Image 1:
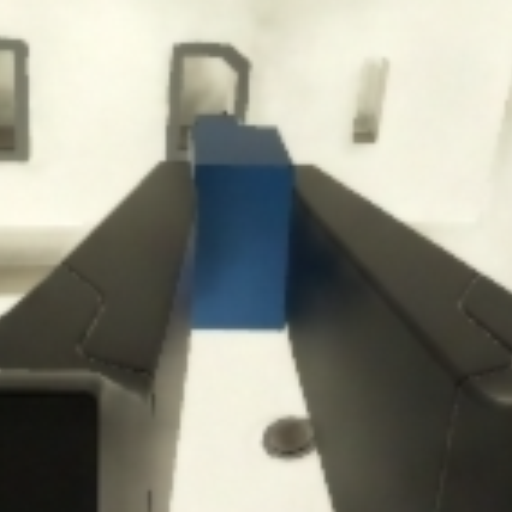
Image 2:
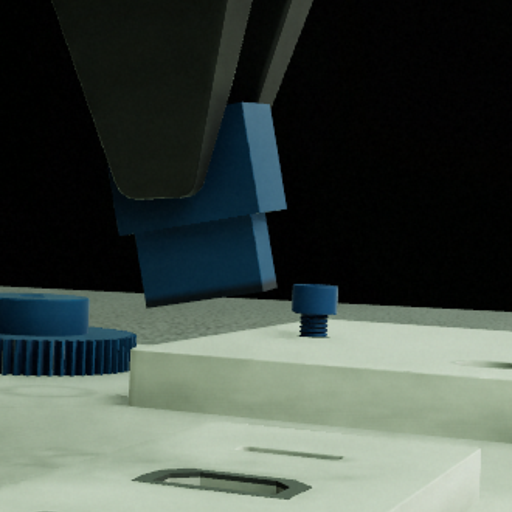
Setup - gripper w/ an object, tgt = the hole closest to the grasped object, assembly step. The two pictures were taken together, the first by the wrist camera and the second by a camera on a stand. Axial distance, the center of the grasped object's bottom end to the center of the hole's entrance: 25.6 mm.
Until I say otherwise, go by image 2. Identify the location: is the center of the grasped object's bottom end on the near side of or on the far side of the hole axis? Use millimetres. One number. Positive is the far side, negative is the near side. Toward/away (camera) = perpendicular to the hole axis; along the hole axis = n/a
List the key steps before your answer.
Image 2: leading end at (215, 296), hole at (225, 481)
Image 1: leading end at (224, 171), hole at (207, 104)
Let g be the gap along the axis, d the offset away from image 2's camera, and s the offset to the right in image 2
s ≈ -2.4 mm
In image 2 it looks 25.2 mm out along the axis: 0.98 g + 0.18 d = 25.2
In image 1 it looks -0.2 mm across the axis (right is positive): 1.0 d + 0.09 s = -0.2
Solving: g = 25.7 mm, d = 0.0 mm
So: 0.0
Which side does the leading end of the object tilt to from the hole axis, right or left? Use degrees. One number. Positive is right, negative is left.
+12
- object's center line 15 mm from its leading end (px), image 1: (233, 213)
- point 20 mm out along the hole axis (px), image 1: (223, 164)
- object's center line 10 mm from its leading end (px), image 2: (204, 225)
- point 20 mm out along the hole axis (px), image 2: (231, 337)
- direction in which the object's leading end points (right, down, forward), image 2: [0.16, 0.99, -0.01]
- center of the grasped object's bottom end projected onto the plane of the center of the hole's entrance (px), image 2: (208, 480)
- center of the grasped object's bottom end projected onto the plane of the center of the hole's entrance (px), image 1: (203, 92)
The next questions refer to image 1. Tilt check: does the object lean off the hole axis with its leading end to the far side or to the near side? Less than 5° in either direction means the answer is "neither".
far side
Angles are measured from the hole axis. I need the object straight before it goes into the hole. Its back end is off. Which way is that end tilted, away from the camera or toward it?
Toward the camera.
